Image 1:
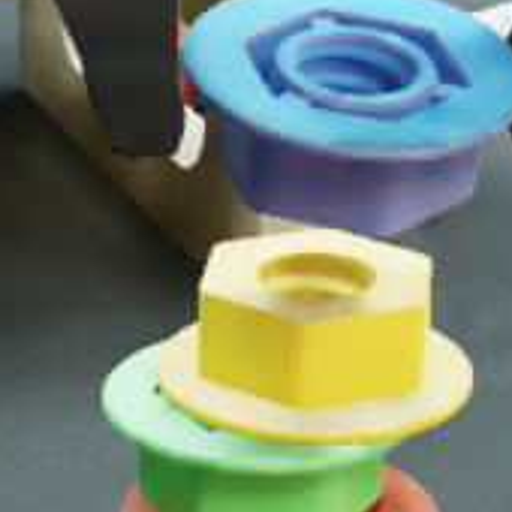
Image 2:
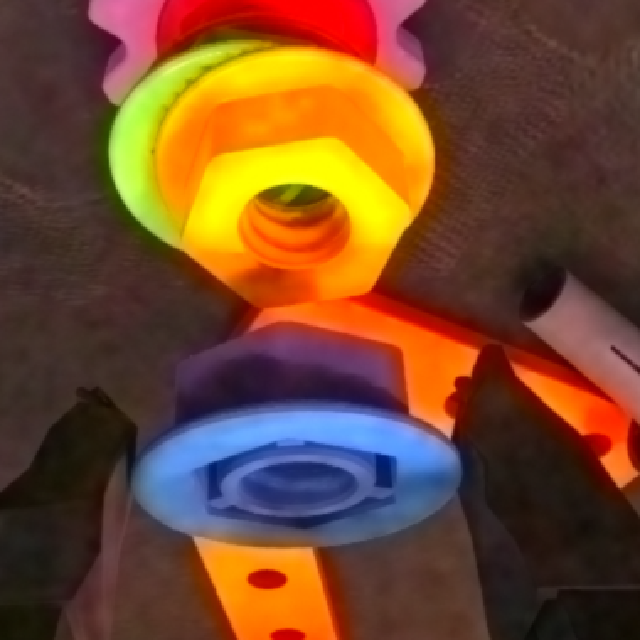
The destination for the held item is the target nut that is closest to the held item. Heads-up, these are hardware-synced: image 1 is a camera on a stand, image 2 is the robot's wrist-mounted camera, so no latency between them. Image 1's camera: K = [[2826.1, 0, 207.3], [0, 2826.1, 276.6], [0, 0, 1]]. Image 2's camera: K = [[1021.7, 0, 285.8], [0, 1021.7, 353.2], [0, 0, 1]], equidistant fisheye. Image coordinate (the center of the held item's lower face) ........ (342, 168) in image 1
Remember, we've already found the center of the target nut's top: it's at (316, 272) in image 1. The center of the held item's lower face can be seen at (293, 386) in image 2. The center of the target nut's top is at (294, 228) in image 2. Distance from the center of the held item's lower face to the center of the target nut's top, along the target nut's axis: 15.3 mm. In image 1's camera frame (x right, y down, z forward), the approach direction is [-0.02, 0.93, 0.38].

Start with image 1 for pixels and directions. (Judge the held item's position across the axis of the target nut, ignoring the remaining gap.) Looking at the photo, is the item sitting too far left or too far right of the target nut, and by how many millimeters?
Too far right, 2.3 mm
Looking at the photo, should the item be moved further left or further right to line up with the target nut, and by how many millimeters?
Further left, 2.3 mm
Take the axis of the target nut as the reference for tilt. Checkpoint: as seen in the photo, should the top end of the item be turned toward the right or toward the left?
left
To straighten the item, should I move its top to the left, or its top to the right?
Top to the left
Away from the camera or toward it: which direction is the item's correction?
Away from the camera.
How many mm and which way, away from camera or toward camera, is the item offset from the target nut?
9.4 mm toward the camera.
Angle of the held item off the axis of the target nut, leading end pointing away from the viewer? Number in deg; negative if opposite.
10.4
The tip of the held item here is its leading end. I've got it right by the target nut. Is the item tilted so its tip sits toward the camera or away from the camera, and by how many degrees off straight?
Tip away from the camera, 10.4°
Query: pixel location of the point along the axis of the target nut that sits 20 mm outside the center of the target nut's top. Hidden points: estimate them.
(322, 94)
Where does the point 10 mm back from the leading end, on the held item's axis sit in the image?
(353, 82)
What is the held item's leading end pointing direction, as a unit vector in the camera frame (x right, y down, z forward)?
[-0.09, 0.84, 0.54]
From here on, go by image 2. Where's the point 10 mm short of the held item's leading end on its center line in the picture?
(296, 469)
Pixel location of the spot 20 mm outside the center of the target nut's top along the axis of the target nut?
(294, 359)
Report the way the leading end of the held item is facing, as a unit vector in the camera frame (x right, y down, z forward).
[-0.03, -0.85, 0.52]
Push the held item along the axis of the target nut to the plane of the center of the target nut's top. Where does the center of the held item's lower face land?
(293, 289)
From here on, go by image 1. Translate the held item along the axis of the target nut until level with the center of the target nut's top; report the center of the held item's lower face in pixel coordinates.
(337, 307)
